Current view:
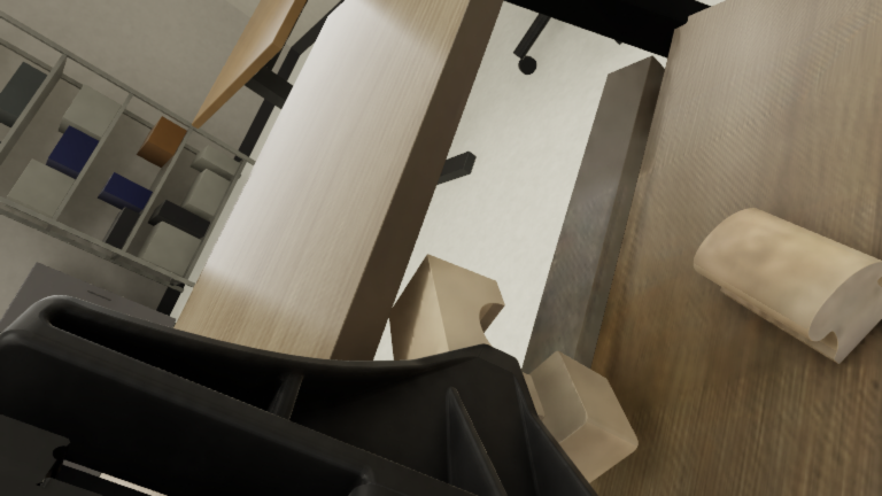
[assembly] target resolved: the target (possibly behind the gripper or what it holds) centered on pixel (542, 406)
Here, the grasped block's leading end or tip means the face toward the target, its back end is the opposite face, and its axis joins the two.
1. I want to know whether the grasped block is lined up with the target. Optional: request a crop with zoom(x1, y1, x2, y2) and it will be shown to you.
zoom(340, 176, 660, 496)
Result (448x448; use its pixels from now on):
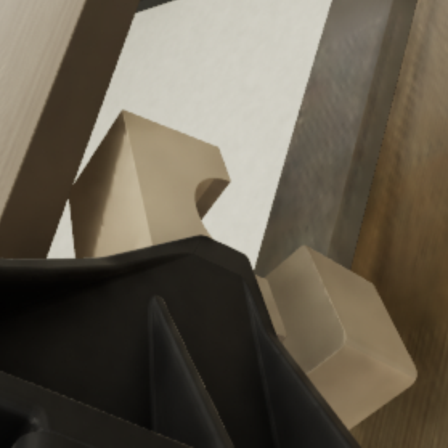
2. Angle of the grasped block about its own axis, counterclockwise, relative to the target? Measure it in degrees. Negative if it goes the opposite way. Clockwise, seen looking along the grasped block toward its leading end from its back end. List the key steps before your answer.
Across its leading end, its midline runs from (183, 311) to (249, 228)
Matched to the target, that would run from (183, 311) to (249, 229)
So it's rolled about 0°
=> 0
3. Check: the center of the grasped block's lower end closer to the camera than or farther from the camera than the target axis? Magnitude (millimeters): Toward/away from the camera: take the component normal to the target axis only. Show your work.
Leading end at (215, 271), target at (283, 323)
Gap along the axis ≈ 23.2 mm
Pushed straight on, it lands at (279, 304)
Its miss has a component of 10.9 px farther from the camera
Scale that way ≈ 2.99 px/mm
Offset = 10.9 / 2.99 = 3.6 mm
=> Farther, 3.6 mm
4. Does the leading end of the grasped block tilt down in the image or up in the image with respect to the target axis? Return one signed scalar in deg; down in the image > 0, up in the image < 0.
-8
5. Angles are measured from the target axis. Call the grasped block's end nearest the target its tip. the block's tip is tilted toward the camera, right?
yes
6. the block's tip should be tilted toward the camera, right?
no
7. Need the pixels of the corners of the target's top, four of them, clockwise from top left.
(226, 308), (303, 241), (350, 341), (260, 410)
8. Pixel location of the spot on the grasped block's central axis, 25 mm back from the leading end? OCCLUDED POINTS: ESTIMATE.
(122, 241)
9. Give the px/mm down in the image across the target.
4.2
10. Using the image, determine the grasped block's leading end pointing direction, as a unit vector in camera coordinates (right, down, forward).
[0.86, 0.34, 0.38]
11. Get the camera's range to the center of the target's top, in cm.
21.1 cm
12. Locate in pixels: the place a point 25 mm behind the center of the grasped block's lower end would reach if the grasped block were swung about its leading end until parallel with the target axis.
(136, 231)
